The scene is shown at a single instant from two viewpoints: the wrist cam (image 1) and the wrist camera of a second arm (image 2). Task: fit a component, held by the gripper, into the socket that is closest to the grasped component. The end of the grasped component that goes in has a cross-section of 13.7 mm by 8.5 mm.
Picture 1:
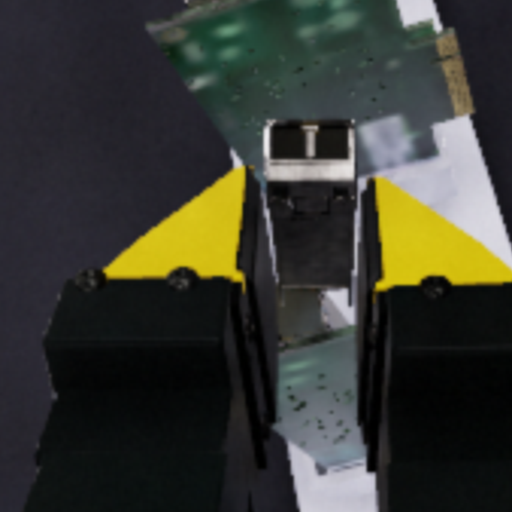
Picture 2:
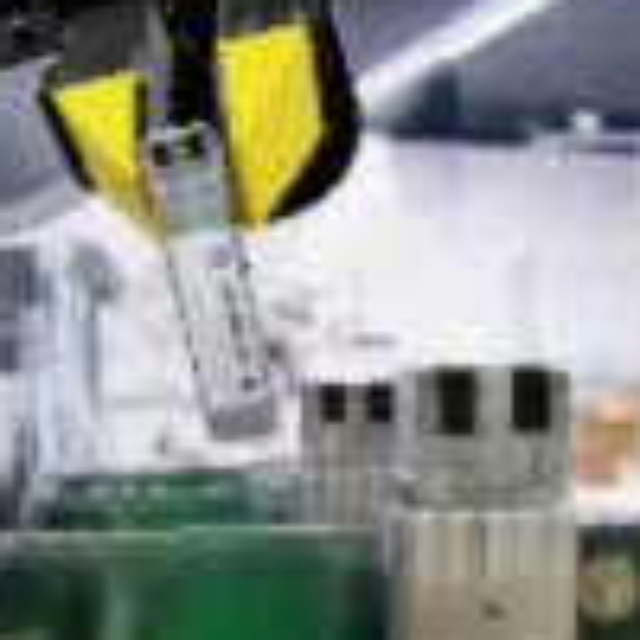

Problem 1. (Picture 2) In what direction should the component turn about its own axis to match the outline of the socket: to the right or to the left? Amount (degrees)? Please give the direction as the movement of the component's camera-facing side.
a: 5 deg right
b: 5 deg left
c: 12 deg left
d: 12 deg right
d
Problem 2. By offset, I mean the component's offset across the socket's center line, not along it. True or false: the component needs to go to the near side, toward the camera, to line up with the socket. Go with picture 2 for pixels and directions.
False
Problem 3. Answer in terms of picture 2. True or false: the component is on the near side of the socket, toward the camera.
True
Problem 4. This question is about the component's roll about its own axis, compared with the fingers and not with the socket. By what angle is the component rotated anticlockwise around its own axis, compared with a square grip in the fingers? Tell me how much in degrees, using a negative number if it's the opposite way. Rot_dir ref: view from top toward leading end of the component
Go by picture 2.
0
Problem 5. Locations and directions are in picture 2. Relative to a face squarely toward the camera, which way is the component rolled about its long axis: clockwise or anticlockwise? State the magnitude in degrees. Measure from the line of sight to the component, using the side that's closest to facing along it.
Hard to tell from this view: somewhere between 30 deg clockwise and 10 deg anticlockwise. A closer look or another angle would help.
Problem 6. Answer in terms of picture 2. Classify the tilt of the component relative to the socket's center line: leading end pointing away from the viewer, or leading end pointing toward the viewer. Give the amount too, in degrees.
away, 4 deg
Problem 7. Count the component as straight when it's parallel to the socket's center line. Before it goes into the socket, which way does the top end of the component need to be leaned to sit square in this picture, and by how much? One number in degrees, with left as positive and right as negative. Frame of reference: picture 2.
-11°
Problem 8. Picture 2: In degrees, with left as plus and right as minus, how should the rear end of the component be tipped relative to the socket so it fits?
-11°
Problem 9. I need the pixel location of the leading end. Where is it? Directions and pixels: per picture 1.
[316, 285]
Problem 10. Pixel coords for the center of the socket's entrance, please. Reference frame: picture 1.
[282, 311]
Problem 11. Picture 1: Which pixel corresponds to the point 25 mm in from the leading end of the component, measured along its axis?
[313, 231]
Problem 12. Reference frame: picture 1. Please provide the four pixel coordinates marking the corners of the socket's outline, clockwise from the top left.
[242, 296], [312, 276], [324, 327], [252, 348]
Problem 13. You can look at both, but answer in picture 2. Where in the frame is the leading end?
[248, 436]
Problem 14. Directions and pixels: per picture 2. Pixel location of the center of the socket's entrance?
[290, 455]
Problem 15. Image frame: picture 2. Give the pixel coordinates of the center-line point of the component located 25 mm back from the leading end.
[217, 303]
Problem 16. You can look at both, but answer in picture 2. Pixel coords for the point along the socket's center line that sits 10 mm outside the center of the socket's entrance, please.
[289, 401]
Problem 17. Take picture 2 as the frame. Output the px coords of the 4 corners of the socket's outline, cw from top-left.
[250, 456], [324, 454], [331, 455], [255, 457]
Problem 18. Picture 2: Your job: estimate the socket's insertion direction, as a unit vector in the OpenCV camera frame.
[0.03, 0.99, 0.10]
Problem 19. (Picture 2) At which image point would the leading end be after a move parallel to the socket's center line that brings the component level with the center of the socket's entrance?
[249, 457]
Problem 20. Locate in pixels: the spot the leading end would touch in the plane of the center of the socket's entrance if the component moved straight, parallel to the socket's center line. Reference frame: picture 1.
[320, 291]
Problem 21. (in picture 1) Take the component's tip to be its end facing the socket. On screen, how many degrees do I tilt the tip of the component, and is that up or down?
5°, up
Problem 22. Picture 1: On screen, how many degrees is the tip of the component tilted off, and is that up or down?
5°, down
